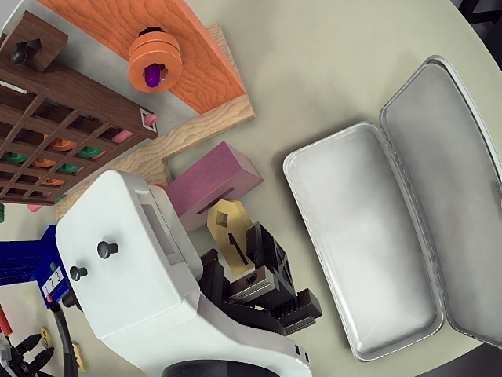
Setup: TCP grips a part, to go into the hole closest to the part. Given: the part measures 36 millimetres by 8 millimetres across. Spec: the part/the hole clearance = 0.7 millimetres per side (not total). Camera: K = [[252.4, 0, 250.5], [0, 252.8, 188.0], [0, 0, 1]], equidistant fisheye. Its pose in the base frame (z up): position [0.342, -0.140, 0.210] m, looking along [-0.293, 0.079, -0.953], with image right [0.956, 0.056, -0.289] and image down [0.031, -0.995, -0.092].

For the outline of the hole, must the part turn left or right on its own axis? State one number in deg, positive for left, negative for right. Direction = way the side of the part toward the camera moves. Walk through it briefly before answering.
Across its leading end, its midline runs from (210, 210) to (225, 197)
Matched to the hole, that would run from (207, 211) to (228, 197)
So it's rolled about 21° left
Answer: -21
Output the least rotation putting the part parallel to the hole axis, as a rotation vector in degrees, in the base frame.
[1, 1, 3]
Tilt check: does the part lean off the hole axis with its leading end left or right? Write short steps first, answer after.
Leading end at (217, 204)
50 mm back along its center line: (248, 260)
If it were straight, that would be at (251, 258)
The difference has a component of 3.2 px left
At about 1.31 px/mm, that's 3.2 / 1.31 = 2.4 mm
Its rear end leans asin(2.4 / 50) = 3° that way, so its leading end points right
Answer: right
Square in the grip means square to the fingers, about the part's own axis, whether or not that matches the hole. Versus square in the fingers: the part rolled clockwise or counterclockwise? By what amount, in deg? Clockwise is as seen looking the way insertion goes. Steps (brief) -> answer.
Across its leading end, its midline runs from (210, 210) to (225, 197)
Square in the fingers, that would run from (207, 211) to (228, 197)
So it's rolled about 21° counterclockwise
Answer: 21° counterclockwise
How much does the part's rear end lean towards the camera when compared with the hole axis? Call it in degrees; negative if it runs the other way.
0
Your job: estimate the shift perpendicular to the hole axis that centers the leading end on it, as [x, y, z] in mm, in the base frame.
[0.0, 0.0, 0.2]
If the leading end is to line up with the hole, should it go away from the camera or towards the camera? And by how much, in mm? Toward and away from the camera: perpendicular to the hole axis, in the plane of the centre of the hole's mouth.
Unclear from this view: probably between 8.0 mm towards and 5.0 mm away. A closer look or another angle would help.
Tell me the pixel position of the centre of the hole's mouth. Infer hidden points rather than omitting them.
(215, 201)
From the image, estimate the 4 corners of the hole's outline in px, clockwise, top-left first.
(195, 213), (231, 187), (236, 188), (201, 213)
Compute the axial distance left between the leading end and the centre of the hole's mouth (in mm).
2.9
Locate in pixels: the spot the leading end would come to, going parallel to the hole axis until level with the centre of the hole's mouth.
(215, 201)
